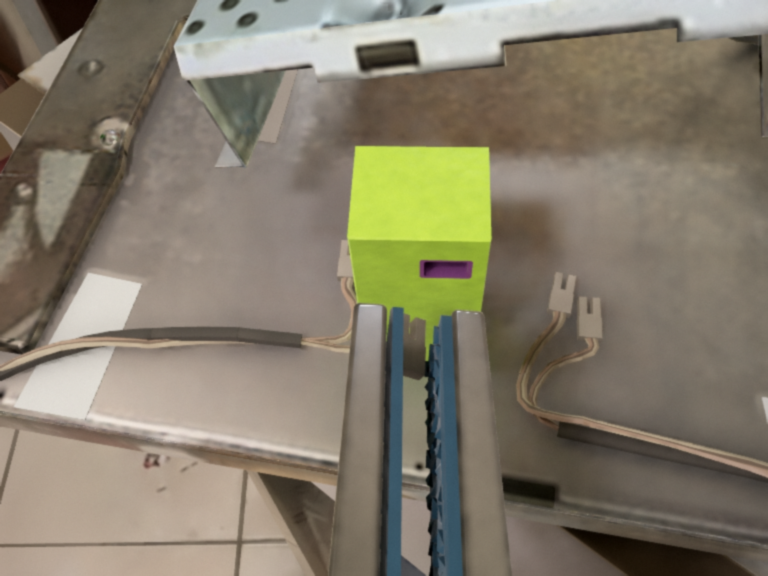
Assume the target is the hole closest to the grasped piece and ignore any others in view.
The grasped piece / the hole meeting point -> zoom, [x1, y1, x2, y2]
[320, 220, 500, 400]
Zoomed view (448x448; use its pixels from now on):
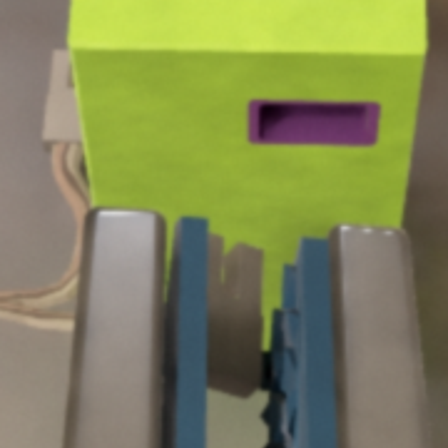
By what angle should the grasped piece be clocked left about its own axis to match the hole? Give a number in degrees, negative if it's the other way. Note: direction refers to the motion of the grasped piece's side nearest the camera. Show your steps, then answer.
Across its leading end, its midline runs from [191, 236] to [256, 256]
Matched to the hole, that would run from [187, 245] to [260, 247]
So it's rolled about 29° right
Answer: 29
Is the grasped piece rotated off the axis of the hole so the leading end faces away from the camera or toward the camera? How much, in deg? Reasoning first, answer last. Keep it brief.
If it were straight, the grasped piece would be seen about 62° from end-on
It's seen about 57° from end-on
Its back end leans 62 - 57 = 5° toward the camera, so its leading end points away from the camera
Answer: Away, 5°
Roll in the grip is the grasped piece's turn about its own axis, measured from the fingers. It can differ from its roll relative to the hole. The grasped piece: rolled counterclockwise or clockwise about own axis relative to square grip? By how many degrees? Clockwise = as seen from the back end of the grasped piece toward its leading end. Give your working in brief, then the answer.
Across its leading end, its midline runs from [191, 236] to [256, 256]
Square in the fingers, that would run from [187, 243] to [260, 249]
So it's rolled about 21° clockwise
Answer: Clockwise, 21°
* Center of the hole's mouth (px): [313, 123]
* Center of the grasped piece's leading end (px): [224, 246]
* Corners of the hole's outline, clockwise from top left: [259, 103], [369, 105], [365, 142], [258, 140]
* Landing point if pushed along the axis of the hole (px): [228, 121]
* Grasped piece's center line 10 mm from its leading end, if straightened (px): [220, 353]
